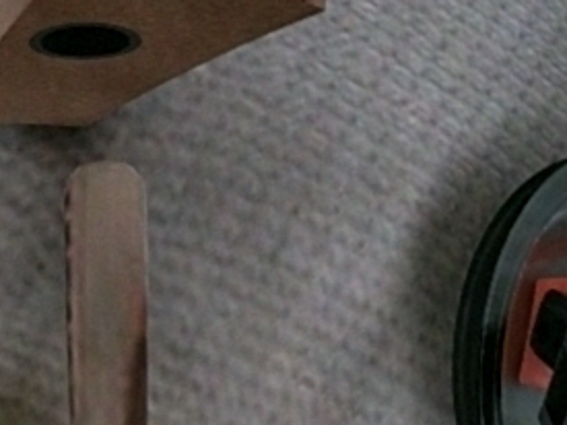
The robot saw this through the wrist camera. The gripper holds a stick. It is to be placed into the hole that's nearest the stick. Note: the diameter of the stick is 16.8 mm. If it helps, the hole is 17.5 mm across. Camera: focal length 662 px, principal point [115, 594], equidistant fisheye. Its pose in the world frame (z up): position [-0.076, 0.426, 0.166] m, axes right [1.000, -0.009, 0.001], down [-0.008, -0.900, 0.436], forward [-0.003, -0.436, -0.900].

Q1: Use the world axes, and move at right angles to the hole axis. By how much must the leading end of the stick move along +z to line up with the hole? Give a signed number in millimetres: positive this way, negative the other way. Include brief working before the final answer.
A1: Move right ≈ -3.6 mm, along [1.00, 0.00, -0.03]
Move to the far side ≈ -8.2 mm, along [-0.03, 0.00, -1.00]
z: -3.6 × -0.03 + -8.2 × -1.0 = 8.3 mm
Final answer: 8.3

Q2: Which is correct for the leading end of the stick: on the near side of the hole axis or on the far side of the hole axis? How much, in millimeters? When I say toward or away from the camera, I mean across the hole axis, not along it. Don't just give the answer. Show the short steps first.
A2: Leading end at [104, 169], hole at [85, 42]
Gap along the axis ≈ 26.4 mm
Pushed straight in, it lands at [103, 55]
Its miss has a component of 13.4 px to the far side
Scale that way ≈ 1.63 px/mm
Offset = 13.4 / 1.63 = 8.2 mm
Final answer: 8.2 mm to the far side

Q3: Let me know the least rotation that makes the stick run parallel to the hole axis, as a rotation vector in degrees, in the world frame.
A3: [5, 0, 0]

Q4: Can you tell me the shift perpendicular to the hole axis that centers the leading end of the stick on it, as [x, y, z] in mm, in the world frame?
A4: [-3.4, 0.0, 8.3]

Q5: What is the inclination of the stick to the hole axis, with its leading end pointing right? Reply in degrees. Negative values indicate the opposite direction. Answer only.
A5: 0

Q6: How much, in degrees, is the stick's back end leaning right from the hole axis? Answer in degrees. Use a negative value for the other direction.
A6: 0

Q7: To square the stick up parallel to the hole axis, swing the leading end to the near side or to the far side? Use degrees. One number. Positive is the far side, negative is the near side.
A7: -5

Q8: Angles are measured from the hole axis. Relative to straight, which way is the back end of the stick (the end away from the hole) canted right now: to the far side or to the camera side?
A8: Camera side
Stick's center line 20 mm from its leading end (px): [105, 260]
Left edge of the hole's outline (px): [40, 43]
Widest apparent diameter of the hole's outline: 90 px
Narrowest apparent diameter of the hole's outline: 30 px
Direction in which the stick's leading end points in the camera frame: [-0.01, -0.93, -0.36]
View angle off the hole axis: 68 degrees
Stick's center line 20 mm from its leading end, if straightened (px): [105, 261]
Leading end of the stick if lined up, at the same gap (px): [86, 161]
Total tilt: 5 degrees
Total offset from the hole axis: 9.0 mm
